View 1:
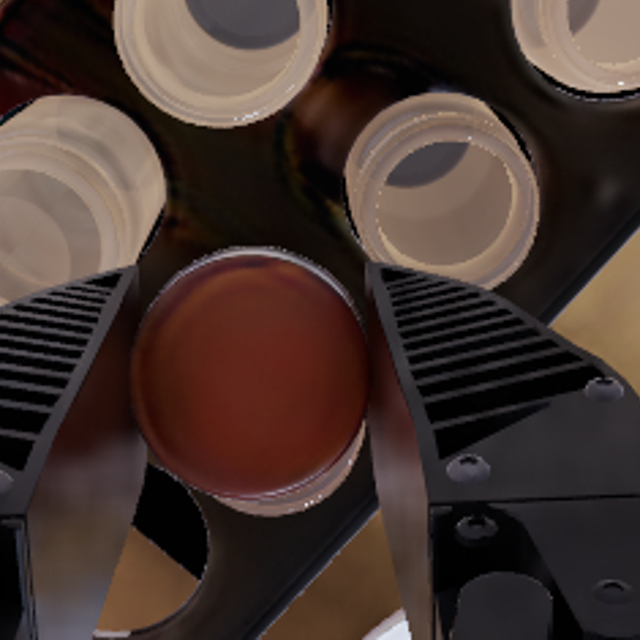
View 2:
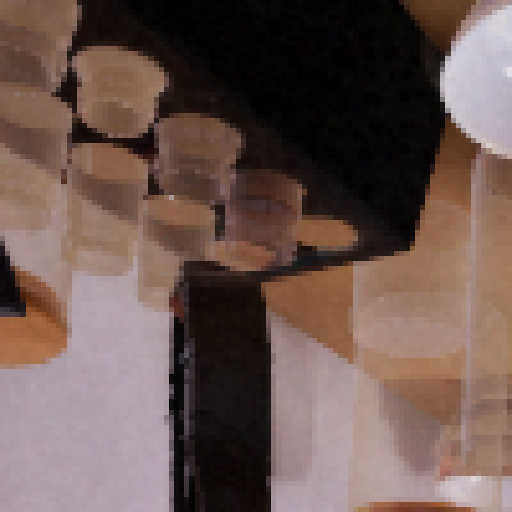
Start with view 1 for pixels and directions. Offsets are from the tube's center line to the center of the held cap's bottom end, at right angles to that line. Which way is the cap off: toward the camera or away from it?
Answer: Toward the camera, 13.9 mm.
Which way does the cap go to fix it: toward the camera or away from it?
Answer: Away from the camera, 13.9 mm.
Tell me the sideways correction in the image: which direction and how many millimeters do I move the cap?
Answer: Right, 3.1 mm
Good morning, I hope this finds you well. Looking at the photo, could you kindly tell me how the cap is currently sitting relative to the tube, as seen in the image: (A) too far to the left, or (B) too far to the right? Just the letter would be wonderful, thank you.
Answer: A
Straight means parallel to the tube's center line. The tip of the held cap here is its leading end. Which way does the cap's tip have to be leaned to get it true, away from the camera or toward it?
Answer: Toward
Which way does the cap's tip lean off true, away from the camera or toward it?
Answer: Away
